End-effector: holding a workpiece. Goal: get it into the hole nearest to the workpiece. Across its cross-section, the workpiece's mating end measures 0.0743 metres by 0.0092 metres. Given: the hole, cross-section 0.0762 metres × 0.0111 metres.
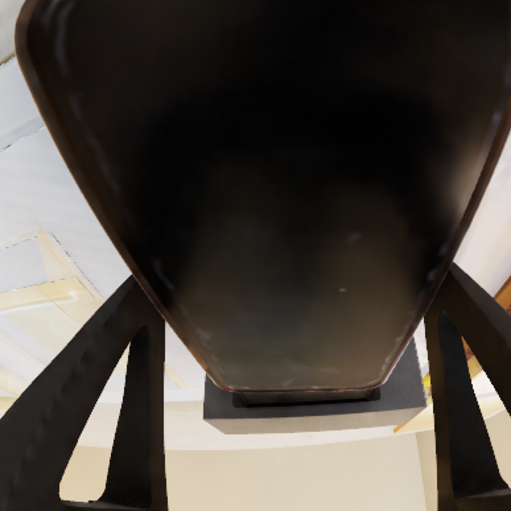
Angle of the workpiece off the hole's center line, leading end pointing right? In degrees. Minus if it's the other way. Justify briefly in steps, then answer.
Leading end at (301, 384)
50 mm back along its center line: (295, 332)
If it were straight, that would be at (296, 334)
The difference has a component of 0.5 px left
At about 3.19 px/mm, that's 0.5 / 3.19 = 0.2 mm
Its tail end leans asin(0.2 / 50) = 0° that way
Answer: 0
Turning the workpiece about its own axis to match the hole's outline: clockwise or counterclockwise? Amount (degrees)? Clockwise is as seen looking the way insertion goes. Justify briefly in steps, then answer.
Across its leading end, its midline runs from (235, 385) to (368, 382)
Matched to the hole, that would run from (235, 387) to (368, 380)
So it's rolled about 2° clockwise
Answer: counterclockwise, 2 degrees
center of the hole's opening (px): (306, 394)
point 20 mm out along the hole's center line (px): (305, 382)
